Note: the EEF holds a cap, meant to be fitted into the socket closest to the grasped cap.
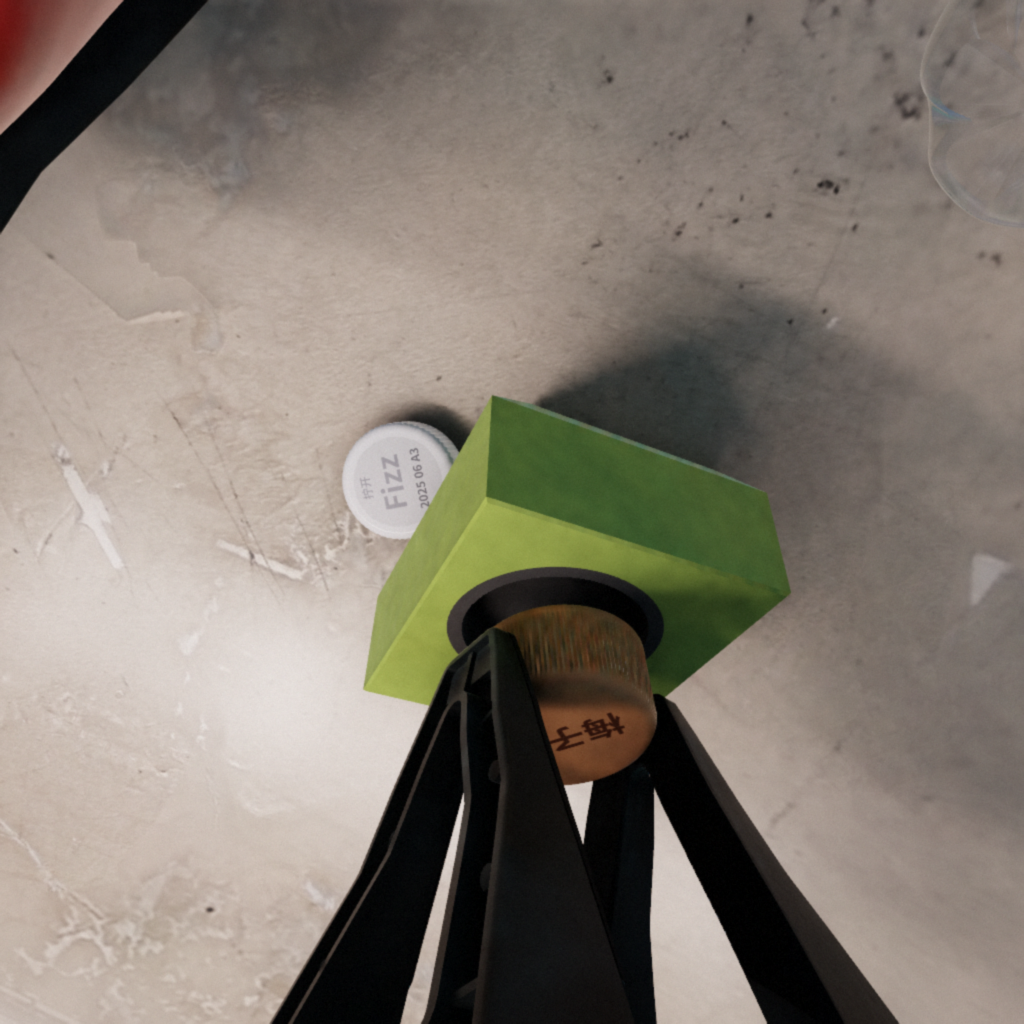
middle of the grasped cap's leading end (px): (557, 663)
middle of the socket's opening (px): (554, 632)
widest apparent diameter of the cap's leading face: 174 px
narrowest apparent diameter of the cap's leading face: 112 px
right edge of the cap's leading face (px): (644, 658)
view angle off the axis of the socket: 57 deg
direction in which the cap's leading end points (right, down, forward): [-0.05, -0.65, 0.76]
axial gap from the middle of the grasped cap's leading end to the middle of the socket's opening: 5.9 mm
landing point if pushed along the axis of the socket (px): (556, 634)

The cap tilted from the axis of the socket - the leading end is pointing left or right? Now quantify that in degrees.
4 deg left

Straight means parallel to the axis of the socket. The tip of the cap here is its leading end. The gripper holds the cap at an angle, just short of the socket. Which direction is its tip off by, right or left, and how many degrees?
Left, 4 degrees

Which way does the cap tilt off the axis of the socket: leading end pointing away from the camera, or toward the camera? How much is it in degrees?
8 deg away

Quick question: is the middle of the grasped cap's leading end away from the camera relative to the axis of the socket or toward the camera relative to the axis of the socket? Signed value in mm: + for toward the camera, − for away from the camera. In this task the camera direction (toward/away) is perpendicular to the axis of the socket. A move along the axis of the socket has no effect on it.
-0.6

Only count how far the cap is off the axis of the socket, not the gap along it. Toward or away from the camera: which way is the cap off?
Away from the camera

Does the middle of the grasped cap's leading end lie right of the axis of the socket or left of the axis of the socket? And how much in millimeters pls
0.4 mm right
